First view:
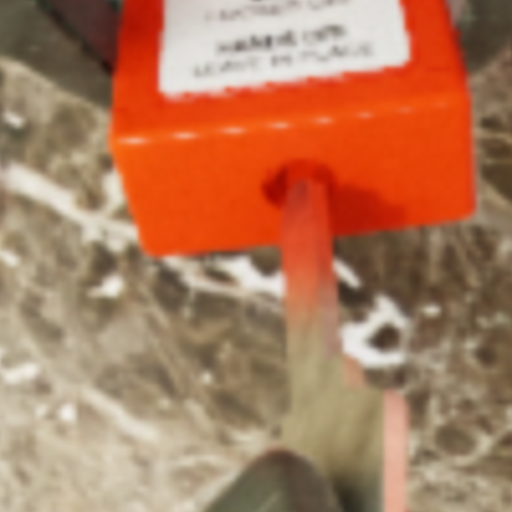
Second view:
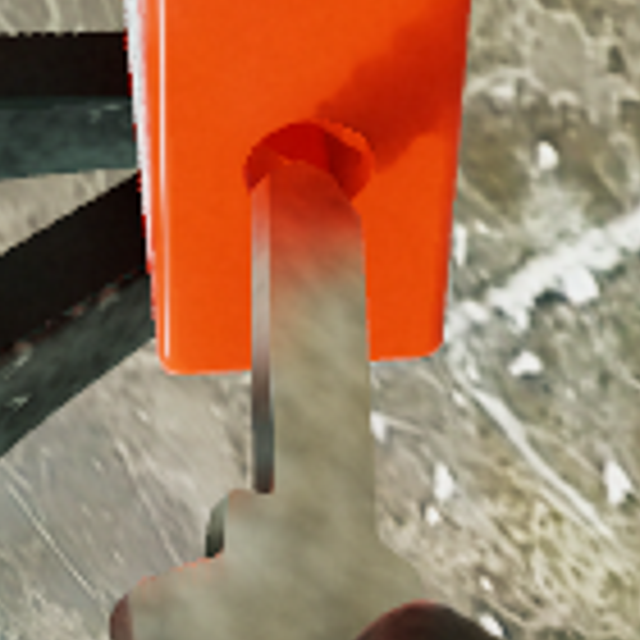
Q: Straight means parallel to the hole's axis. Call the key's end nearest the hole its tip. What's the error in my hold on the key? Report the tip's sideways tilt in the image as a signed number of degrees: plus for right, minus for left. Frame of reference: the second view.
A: 5.6°
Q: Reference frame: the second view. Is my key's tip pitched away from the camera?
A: Yes.
